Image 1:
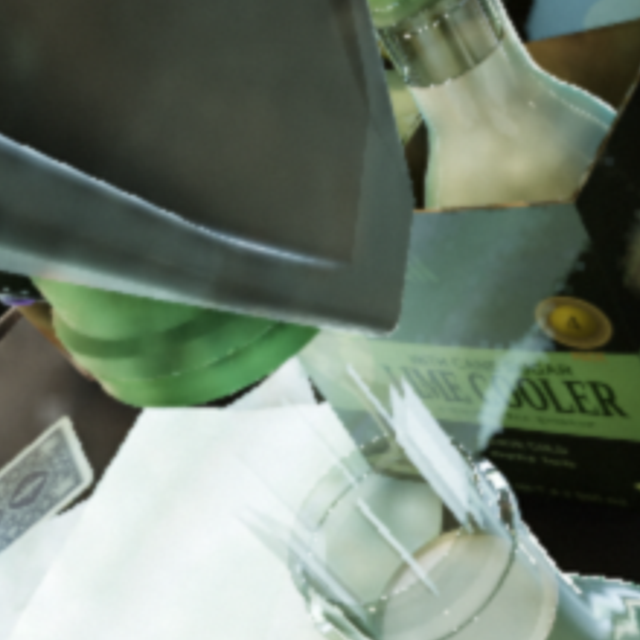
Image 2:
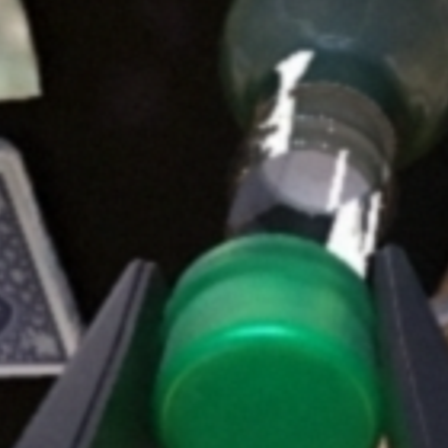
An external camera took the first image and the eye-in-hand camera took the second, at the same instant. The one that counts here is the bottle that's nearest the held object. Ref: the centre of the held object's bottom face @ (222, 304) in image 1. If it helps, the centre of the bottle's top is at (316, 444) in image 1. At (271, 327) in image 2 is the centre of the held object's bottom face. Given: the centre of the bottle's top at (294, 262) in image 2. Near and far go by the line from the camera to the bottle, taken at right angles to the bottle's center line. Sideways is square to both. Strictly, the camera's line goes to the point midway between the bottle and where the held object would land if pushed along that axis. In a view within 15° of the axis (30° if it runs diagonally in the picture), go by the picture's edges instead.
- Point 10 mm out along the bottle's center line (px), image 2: (283, 304)
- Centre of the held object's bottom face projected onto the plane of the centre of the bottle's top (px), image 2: (292, 247)
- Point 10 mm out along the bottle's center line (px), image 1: (259, 380)
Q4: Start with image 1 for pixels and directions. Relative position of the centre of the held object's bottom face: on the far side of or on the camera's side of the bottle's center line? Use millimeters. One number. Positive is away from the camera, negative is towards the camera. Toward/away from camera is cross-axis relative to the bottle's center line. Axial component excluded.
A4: 1
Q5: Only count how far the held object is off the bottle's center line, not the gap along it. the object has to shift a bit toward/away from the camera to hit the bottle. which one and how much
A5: toward, 1 mm
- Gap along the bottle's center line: 18 mm
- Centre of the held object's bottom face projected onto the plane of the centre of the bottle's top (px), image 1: (325, 425)
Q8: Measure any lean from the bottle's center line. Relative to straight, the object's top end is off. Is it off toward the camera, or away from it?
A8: toward
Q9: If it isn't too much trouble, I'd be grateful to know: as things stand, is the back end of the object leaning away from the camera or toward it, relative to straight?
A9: Toward
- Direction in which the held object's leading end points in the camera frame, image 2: [0.07, -0.56, 0.83]
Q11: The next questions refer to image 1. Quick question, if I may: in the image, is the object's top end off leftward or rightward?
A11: It is off 8° rightward.
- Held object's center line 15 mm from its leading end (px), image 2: (268, 401)
